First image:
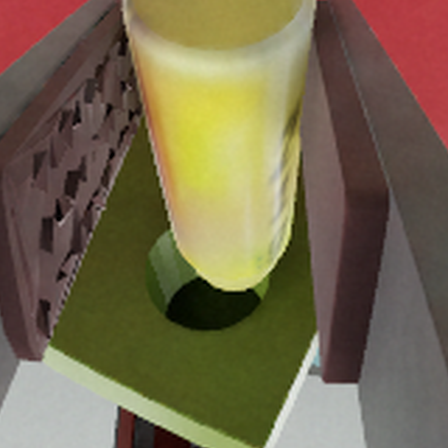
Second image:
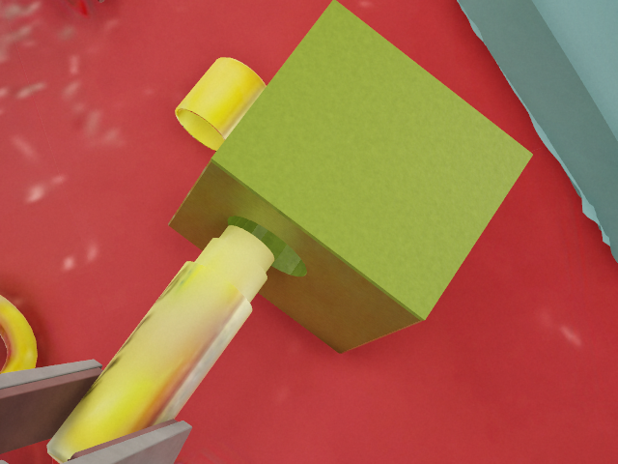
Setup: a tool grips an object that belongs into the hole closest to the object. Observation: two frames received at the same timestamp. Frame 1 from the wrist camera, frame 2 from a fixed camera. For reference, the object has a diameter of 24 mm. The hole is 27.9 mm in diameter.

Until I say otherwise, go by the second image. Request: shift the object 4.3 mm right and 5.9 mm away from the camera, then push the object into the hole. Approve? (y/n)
No. That move goes the wrong way. Shift the object 4.3 mm right and 5.9 mm towards the camera. Then guide it straight in.
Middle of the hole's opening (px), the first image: [206, 272]
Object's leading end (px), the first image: [234, 255]
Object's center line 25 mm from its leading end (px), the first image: [230, 205]
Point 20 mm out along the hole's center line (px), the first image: [199, 234]
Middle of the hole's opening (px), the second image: [266, 246]
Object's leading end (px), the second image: [250, 244]
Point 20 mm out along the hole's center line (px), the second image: [227, 300]
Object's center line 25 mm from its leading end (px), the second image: [201, 310]
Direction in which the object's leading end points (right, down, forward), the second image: [0.56, -0.77, 0.33]
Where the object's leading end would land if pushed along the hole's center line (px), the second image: [251, 242]
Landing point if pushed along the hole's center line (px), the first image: [234, 256]
